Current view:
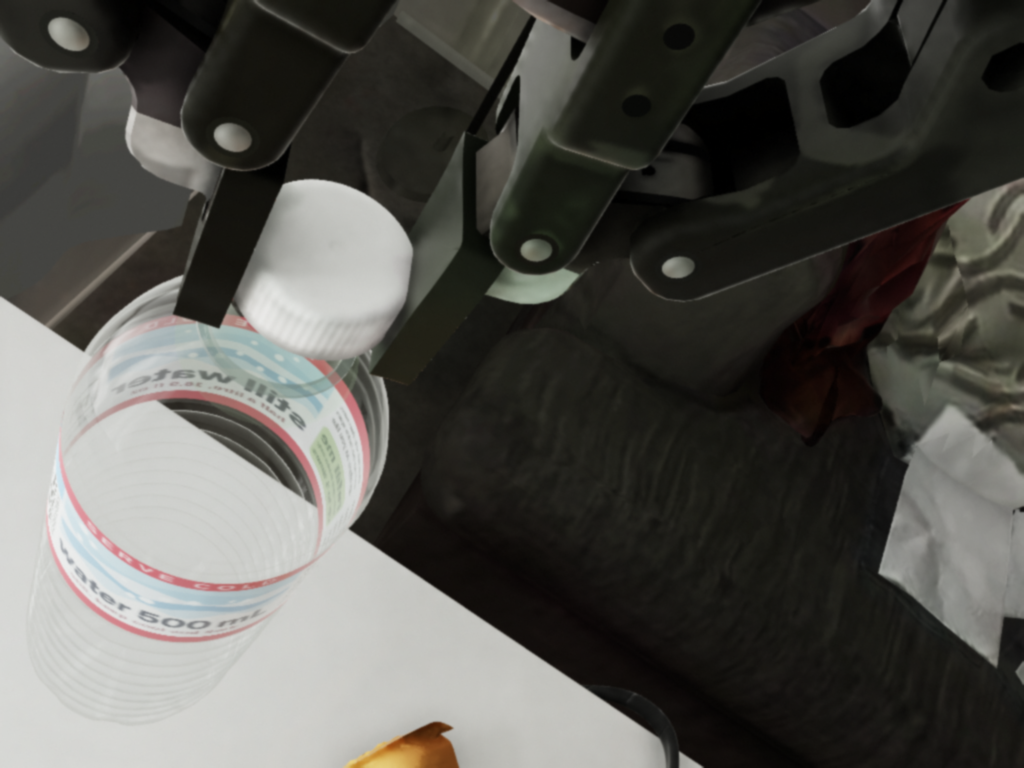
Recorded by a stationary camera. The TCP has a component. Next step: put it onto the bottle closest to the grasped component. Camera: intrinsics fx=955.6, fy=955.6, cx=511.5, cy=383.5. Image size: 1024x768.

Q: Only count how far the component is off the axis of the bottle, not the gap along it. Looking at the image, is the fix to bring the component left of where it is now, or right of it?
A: The fix is to bring it left.
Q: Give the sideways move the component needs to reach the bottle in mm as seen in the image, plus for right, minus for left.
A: -2.4 mm
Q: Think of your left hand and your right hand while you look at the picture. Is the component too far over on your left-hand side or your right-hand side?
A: It's too far over on the right-hand side.
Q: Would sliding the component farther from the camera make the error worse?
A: No
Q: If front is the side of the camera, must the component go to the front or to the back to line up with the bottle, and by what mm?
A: To the back, 1.4 mm.
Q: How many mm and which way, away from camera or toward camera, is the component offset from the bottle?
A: 1.4 mm toward the camera.
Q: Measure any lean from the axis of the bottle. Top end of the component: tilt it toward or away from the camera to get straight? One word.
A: away
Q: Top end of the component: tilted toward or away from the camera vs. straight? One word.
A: toward
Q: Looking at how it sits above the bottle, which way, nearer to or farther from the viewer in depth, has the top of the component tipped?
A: Toward the viewer
